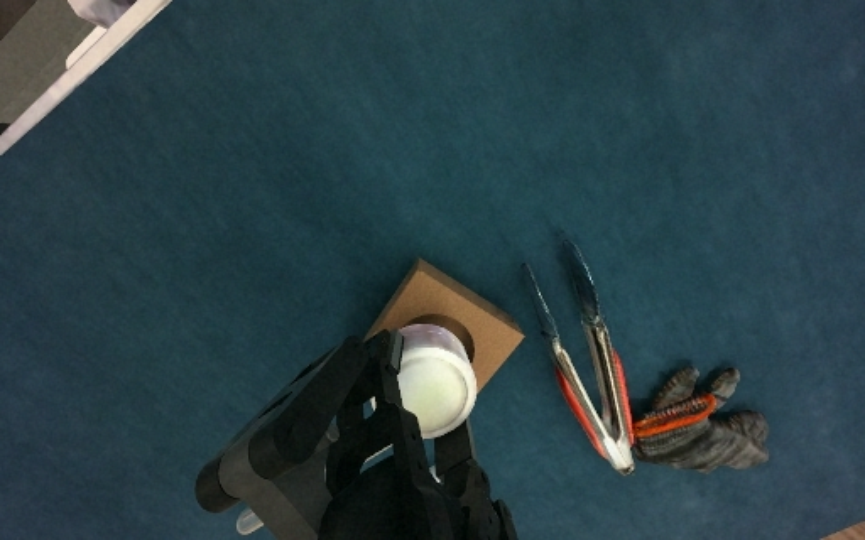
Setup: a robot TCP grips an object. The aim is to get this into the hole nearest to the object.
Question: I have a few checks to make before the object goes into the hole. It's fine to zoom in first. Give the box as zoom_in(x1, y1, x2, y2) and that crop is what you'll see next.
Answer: zoom_in(320, 300, 510, 490)
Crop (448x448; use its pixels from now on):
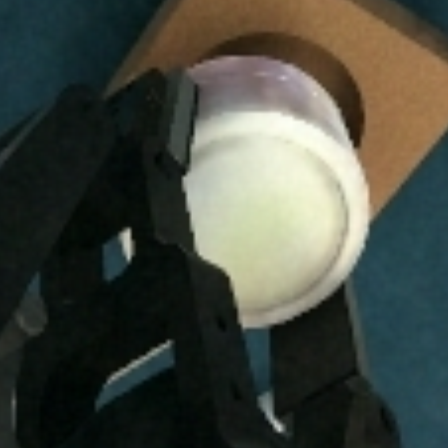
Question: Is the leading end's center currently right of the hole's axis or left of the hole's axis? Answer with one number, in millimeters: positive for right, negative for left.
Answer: -7.9
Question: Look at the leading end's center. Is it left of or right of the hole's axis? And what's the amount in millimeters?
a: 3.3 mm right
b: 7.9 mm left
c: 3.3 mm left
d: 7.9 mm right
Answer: b
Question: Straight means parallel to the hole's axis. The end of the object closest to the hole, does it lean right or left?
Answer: It leans left.
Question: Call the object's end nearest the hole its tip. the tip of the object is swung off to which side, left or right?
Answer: left
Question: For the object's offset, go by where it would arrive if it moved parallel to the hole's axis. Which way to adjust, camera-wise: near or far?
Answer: Far.
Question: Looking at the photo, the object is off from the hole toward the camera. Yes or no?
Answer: Yes
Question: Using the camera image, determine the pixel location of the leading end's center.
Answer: [240, 153]
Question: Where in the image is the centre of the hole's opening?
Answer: [266, 123]
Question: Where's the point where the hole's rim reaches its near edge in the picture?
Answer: [265, 32]
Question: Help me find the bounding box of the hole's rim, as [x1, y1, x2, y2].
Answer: [168, 32, 364, 207]
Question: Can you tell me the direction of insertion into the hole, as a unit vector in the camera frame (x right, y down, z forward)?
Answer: [-0.03, -0.28, 0.96]
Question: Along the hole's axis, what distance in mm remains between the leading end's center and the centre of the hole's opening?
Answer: 20.0 mm
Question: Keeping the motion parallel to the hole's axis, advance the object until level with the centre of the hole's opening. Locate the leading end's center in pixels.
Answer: [240, 114]
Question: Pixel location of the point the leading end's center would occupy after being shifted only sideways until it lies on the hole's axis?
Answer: [268, 162]
